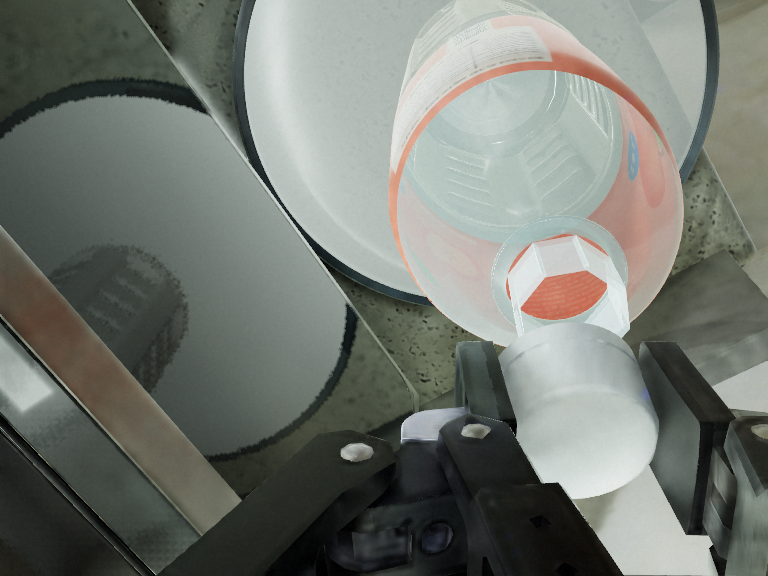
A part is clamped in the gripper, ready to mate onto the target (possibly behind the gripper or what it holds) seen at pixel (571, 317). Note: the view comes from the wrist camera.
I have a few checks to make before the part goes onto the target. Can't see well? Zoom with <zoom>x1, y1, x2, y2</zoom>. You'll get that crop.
<zoom>428, 160, 768, 500</zoom>
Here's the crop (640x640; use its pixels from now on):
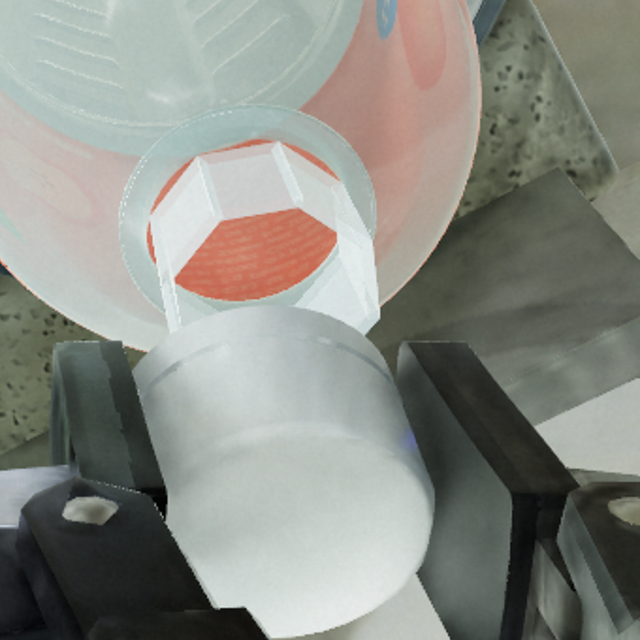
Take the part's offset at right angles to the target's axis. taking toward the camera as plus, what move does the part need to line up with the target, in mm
+8 mm
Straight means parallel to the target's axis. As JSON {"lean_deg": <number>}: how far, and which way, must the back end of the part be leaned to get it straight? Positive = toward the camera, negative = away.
{"lean_deg": 10}
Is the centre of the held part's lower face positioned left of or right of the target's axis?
Left
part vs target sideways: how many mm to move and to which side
5 mm, right
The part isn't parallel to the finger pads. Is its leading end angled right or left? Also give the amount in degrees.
1° left
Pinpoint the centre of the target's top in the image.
[269, 297]
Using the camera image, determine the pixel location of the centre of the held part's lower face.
[253, 414]
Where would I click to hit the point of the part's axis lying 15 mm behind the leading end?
[278, 508]
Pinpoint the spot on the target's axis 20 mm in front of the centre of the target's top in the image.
[298, 384]
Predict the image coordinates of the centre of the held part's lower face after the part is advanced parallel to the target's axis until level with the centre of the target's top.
[241, 369]
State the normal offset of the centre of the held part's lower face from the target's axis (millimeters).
10
